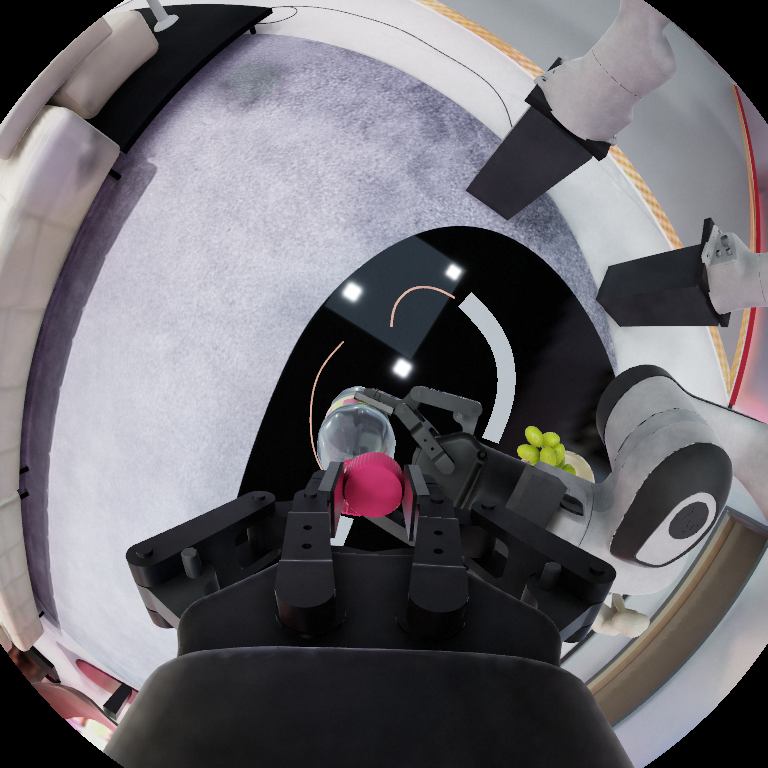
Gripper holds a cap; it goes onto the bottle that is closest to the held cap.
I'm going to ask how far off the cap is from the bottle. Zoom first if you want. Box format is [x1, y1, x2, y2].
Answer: [300, 440, 430, 570]
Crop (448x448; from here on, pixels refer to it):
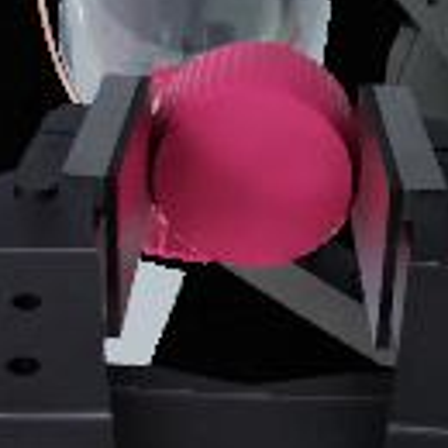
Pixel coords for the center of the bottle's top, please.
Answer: (189, 197)
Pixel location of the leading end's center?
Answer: (254, 136)
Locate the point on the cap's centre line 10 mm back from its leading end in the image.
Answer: (253, 163)
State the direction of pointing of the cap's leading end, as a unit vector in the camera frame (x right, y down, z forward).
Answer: [-0.01, -0.11, 0.99]
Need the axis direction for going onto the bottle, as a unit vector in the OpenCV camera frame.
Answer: [-0.08, -0.13, 0.99]
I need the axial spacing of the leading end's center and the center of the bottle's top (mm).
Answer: 3.9
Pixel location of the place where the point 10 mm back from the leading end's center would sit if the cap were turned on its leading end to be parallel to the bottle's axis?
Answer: (258, 165)
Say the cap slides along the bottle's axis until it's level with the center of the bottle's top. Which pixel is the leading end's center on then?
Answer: (253, 125)
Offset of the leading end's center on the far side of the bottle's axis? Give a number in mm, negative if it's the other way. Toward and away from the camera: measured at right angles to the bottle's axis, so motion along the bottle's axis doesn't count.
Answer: -11.9
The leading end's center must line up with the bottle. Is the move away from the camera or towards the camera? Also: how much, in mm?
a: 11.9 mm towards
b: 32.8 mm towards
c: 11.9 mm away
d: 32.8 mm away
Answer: c
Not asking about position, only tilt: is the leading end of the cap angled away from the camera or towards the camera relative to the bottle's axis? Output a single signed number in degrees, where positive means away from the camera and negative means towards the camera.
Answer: 1.2
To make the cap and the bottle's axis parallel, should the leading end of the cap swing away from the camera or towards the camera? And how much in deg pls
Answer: 1.2 deg towards
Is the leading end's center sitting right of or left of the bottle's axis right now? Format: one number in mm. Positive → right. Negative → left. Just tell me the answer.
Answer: 10.4
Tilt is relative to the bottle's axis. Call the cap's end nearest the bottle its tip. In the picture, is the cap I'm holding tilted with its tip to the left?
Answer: No
